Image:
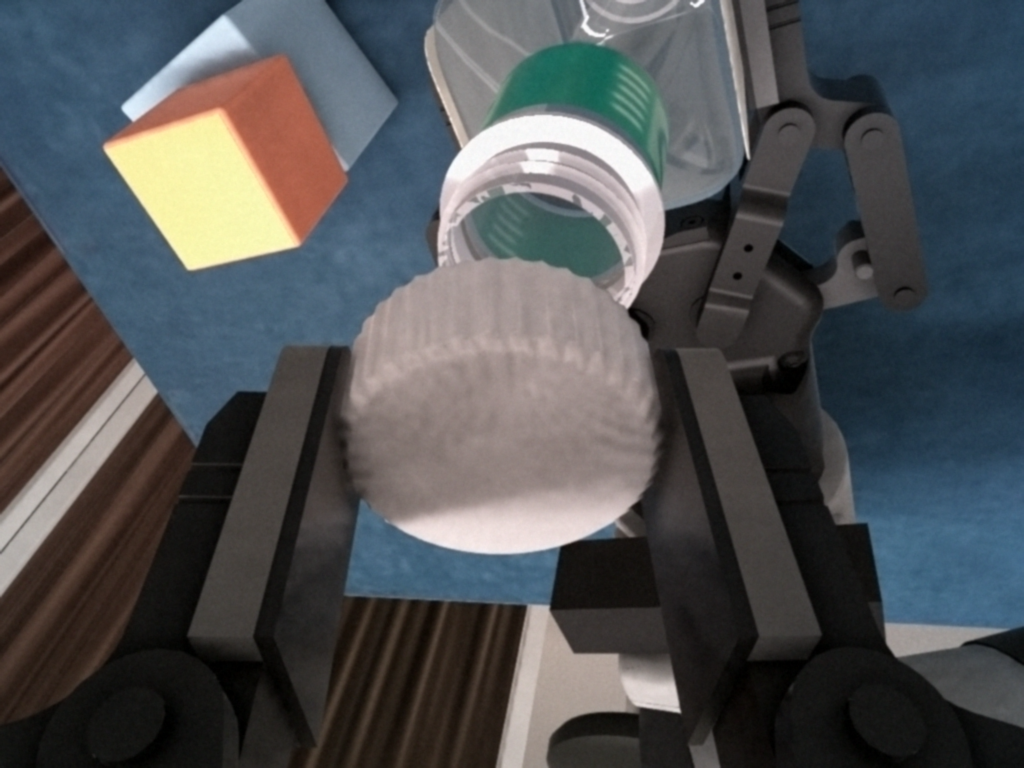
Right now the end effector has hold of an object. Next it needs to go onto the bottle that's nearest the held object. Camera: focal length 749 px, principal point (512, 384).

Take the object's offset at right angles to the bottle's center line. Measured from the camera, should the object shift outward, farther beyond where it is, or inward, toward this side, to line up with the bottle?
Outward
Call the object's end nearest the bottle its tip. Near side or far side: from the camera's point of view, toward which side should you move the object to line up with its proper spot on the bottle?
Far side
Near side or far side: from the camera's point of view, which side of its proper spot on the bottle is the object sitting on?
Near side
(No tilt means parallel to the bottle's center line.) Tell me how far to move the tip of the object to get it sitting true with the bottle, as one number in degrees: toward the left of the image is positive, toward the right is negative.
-11°
